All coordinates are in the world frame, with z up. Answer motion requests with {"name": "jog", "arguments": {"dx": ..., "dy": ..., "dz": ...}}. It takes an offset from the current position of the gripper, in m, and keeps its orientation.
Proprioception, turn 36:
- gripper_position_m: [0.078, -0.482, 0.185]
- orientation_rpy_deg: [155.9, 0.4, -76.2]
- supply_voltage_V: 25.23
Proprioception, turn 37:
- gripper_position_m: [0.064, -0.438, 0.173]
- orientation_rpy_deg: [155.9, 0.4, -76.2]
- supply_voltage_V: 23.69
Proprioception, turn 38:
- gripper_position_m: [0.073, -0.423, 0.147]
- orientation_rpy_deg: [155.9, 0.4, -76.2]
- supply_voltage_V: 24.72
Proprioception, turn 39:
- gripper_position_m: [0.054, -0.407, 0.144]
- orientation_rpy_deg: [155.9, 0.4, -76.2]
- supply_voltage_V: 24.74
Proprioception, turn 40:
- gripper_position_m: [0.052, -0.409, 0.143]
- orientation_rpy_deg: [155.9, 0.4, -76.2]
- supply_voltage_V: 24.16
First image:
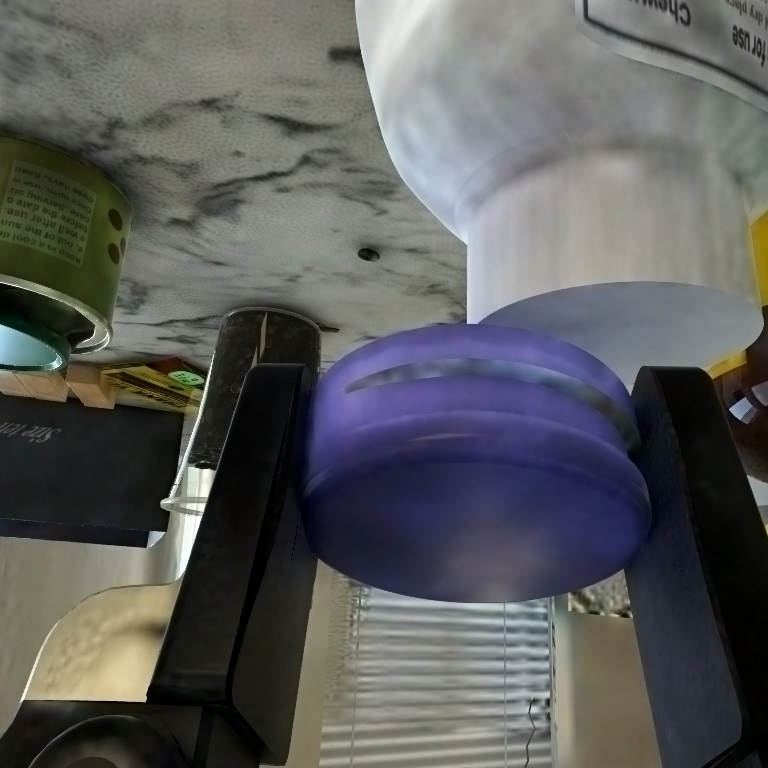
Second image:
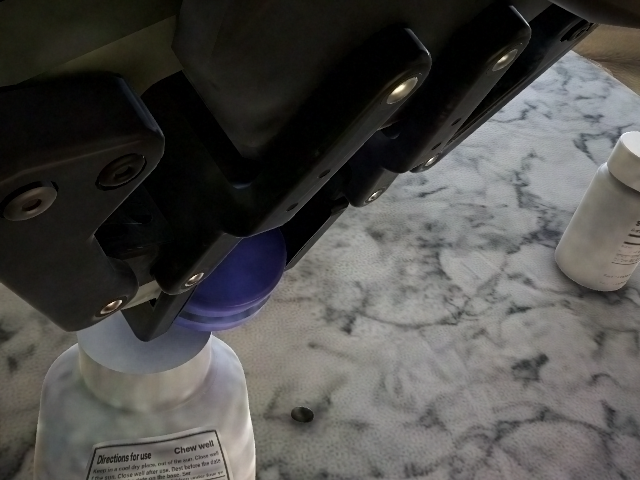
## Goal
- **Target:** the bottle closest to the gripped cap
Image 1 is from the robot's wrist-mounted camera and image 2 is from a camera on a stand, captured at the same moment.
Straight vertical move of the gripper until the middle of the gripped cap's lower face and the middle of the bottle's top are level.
{"name": "jog", "arguments": {"dx": 0.000, "dy": 0.000, "dz": -0.012}}
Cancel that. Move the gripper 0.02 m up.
{"name": "jog", "arguments": {"dx": 0.000, "dy": 0.000, "dz": 0.020}}
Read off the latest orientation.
[155.9, 0.4, -76.2]
